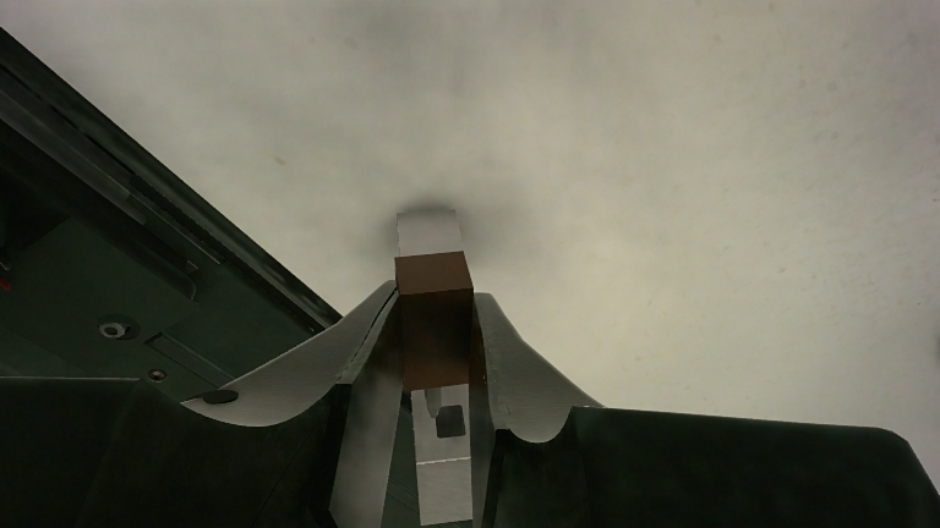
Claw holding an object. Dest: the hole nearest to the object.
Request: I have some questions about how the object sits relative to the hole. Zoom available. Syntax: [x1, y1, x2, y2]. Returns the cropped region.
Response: [360, 310, 540, 490]
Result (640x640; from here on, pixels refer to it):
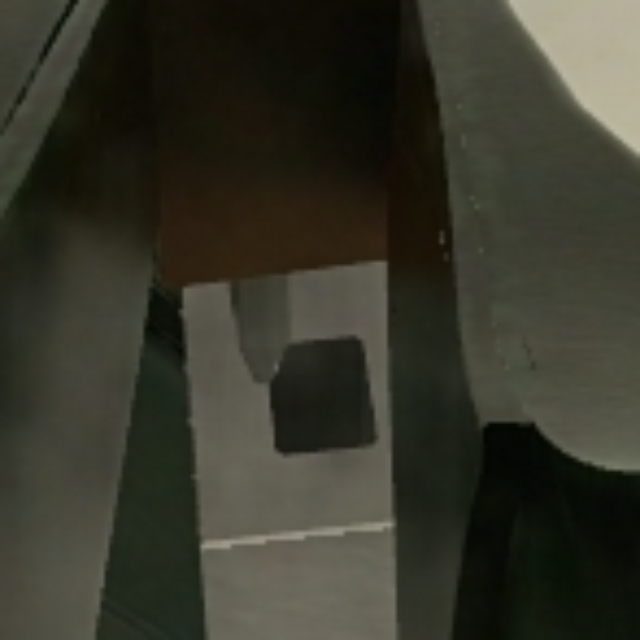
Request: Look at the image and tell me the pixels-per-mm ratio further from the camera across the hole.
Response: 10.0
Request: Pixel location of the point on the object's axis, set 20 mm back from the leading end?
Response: (257, 206)
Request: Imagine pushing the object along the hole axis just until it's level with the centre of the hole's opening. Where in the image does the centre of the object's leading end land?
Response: (262, 447)
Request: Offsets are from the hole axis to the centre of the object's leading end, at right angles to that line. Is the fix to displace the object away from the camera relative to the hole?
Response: Yes
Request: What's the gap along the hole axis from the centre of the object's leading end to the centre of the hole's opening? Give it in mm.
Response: 11.4 mm
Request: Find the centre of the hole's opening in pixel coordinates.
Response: (320, 394)
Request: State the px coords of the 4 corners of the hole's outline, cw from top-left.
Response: (263, 345), (362, 335), (379, 445), (276, 456)
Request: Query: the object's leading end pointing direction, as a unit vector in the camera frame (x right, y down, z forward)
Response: [-0.03, 0.75, 0.66]
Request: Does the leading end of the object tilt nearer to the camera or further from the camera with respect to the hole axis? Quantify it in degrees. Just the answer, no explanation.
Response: 0 degrees
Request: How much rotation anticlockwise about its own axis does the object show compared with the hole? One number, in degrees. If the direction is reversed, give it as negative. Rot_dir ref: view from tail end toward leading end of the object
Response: 3
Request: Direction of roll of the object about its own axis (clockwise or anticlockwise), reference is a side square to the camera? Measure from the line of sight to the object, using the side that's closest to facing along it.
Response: Anticlockwise
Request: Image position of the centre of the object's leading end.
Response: (259, 366)
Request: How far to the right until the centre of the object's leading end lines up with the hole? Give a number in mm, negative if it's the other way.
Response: 4.9
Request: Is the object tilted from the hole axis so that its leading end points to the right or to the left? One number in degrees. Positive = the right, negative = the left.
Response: -1
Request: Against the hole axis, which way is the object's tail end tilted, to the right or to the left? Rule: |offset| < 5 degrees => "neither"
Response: neither
